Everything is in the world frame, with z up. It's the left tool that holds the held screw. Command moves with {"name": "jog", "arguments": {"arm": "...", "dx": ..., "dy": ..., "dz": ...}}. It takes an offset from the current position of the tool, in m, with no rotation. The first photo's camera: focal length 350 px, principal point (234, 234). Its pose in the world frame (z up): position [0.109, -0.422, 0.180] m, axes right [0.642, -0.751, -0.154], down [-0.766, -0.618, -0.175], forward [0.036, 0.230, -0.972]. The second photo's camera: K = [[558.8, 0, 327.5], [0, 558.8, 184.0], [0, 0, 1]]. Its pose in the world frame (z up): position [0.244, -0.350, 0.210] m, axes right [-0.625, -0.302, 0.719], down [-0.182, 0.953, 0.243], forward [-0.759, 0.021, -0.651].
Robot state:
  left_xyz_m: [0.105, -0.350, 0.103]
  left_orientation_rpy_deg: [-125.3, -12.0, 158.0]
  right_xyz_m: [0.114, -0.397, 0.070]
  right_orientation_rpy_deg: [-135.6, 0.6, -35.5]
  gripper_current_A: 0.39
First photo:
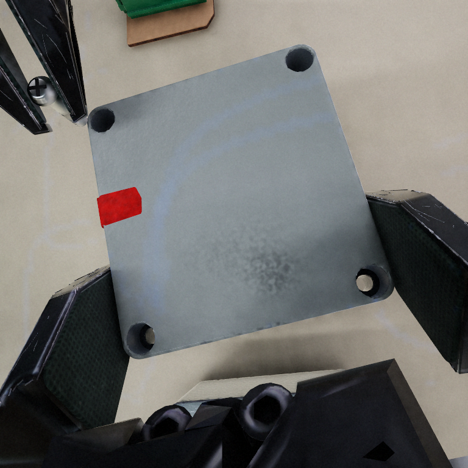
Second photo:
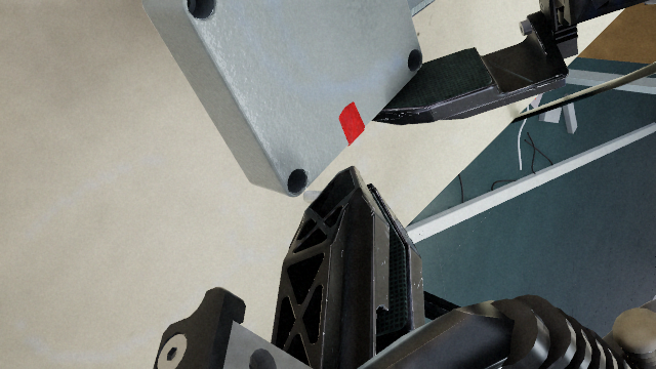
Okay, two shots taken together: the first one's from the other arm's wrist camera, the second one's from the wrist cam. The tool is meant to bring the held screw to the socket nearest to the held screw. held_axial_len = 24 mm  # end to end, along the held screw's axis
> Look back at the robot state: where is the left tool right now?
[0.105, -0.350, 0.103]
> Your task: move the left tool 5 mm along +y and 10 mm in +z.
{"name": "jog", "arguments": {"arm": "left", "dx": 0.000, "dy": 0.005, "dz": 0.010}}
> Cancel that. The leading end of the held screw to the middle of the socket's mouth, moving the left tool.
{"name": "jog", "arguments": {"arm": "left", "dx": 0.004, "dy": -0.004, "dz": -0.002}}
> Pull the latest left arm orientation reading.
[-125.3, -12.0, 158.0]
